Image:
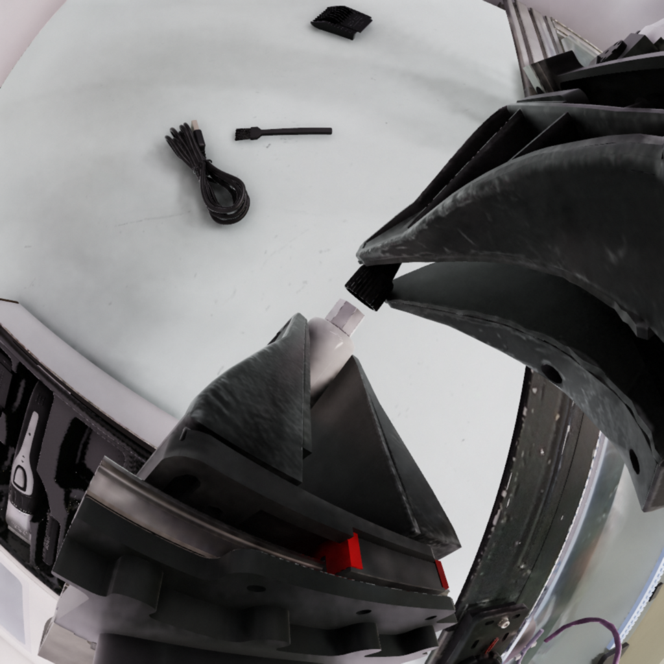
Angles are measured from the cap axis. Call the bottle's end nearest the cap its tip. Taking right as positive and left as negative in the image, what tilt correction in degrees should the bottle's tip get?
1.9°

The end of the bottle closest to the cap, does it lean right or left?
It leans left.

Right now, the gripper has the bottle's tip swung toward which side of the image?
Left

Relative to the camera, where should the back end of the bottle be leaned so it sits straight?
Away from the camera

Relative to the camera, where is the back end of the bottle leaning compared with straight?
Toward the camera
